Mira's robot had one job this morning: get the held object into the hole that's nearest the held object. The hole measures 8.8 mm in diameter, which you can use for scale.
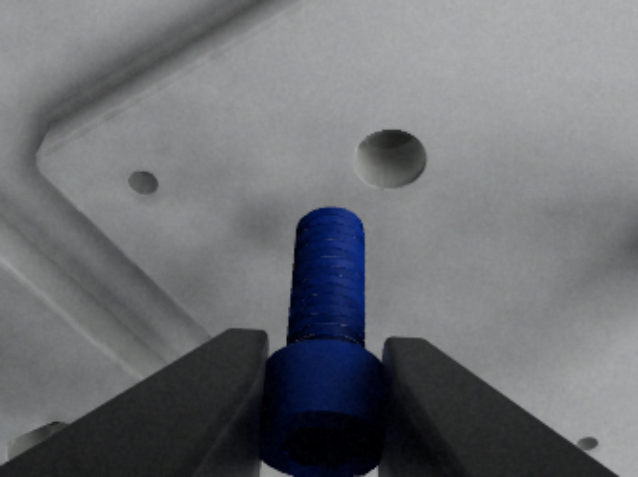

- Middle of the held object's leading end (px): [330, 231]
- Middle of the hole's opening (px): [390, 160]
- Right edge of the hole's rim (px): [425, 160]
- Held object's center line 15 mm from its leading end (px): [326, 334]
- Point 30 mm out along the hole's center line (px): [400, 338]
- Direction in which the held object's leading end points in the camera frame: [0.01, -0.71, 0.71]
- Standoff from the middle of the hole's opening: 11.4 mm
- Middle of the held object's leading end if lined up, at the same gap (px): [393, 217]
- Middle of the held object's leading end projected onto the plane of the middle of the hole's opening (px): [332, 174]
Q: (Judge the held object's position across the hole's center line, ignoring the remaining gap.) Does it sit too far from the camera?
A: Yes.
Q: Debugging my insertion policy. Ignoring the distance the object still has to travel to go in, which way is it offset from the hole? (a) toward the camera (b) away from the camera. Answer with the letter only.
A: b
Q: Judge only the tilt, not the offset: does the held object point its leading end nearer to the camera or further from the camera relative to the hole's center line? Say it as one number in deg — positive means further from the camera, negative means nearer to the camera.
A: -5
